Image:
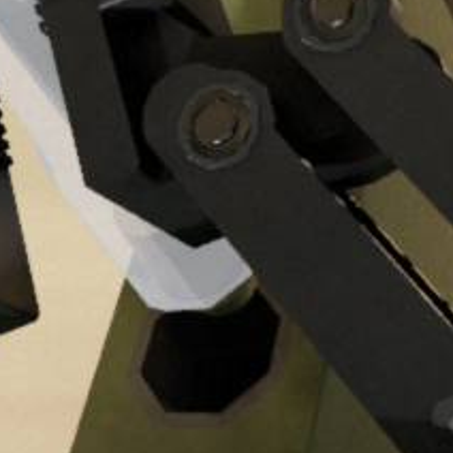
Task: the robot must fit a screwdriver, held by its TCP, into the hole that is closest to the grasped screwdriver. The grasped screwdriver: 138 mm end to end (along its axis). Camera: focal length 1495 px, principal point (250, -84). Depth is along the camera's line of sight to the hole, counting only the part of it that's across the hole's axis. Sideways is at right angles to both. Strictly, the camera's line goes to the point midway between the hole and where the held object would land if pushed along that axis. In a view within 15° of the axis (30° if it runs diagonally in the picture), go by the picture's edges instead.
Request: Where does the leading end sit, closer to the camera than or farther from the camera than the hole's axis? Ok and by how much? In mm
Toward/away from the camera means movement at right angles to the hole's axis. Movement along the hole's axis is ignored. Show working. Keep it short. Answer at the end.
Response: Leading end at (230, 292), hole at (209, 345)
Gap along the axis ≈ 7.6 mm
Pushed straight in, it lands at (262, 335)
Its miss has a component of 26.4 px closer to the camera
Scale that way ≈ 8.19 px/mm
Offset = 26.4 / 8.19 = 3.2 mm
Answer: 3.2 mm closer

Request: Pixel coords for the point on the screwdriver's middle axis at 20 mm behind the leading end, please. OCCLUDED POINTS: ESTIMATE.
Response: (126, 148)

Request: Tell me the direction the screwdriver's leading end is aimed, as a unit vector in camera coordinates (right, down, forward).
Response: [0.44, 0.74, 0.51]

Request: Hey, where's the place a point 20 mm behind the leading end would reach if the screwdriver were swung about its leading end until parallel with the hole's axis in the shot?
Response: (132, 164)
